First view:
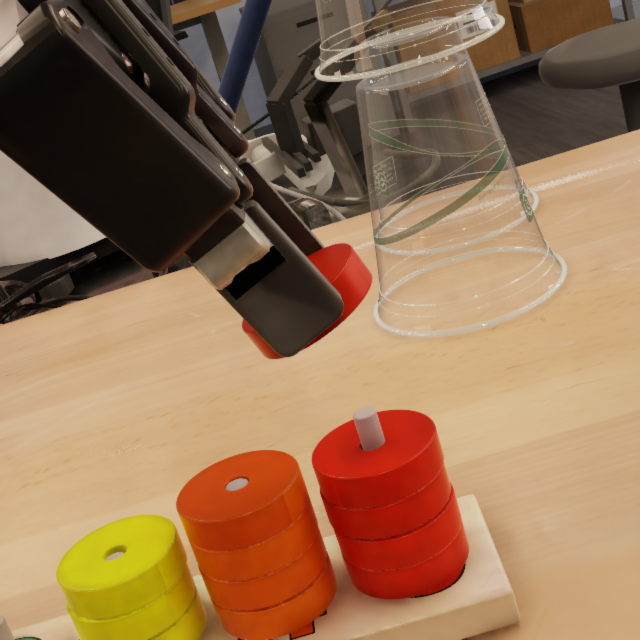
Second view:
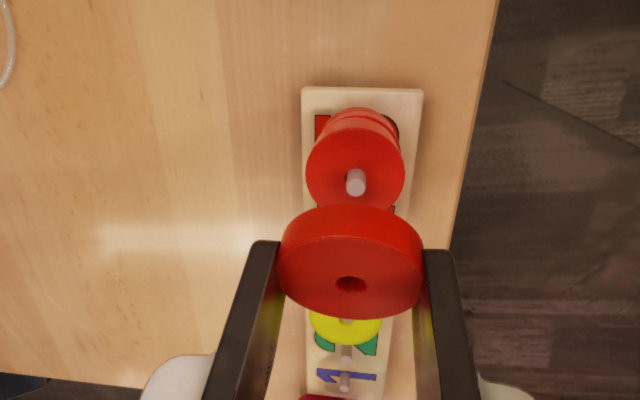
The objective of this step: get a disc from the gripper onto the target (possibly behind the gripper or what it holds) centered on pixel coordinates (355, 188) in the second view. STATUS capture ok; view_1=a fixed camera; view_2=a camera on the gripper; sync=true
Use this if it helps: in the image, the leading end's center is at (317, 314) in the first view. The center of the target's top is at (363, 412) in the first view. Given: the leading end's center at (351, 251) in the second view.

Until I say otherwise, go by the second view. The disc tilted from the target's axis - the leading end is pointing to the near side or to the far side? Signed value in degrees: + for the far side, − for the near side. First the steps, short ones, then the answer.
If it were straight, the disc would be seen about 34° from end-on
It's seen about 54° from end-on
Its back end leans 54 - 34 = 20° to the far side, so its leading end points to the near side
=> -20
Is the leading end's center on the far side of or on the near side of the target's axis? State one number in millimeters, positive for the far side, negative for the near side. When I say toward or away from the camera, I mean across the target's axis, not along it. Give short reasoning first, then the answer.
The second view: leading end at (351, 251), target at (355, 188)
The first view: leading end at (317, 314), target at (363, 412)
Let g be the gap along the axis, d the offset away from the second view's camera, and s the offset to the right in the second view
s ≈ -0.2 mm
In the second view it looks 16.6 mm out along the axis: 0.4 g + 0.92 d = 16.6
In the first view it looks 29.0 mm out along the axis: 0.9 g + 0.01 d - 0.44 s = 29.0
Solving: g = 32.1 mm, d = 4.1 mm
=> 4.1
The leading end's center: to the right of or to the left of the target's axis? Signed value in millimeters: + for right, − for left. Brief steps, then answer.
Leading end at (351, 251), target at (355, 188)
Gap along the axis ≈ 32.1 mm
Pushed straight on, it lands at (354, 198)
Its miss has a component of 0.6 px left
Scale that way ≈ 2.9 px/mm
Offset = 0.6 / 2.9 = 0.2 mm
=> -0.2
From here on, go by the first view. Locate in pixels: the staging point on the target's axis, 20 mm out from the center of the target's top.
(344, 349)
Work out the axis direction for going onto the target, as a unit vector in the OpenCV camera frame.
[0.28, 0.89, 0.36]
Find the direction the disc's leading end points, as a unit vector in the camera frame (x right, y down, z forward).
[0.58, 0.75, 0.31]
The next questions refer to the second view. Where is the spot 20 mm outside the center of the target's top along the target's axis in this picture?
(354, 216)
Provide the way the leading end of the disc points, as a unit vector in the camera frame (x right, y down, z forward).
[0.13, -0.70, 0.70]
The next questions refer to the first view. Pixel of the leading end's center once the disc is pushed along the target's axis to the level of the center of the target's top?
(350, 415)
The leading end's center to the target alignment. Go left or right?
right
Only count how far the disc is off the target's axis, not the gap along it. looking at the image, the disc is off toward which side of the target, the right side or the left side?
the left side
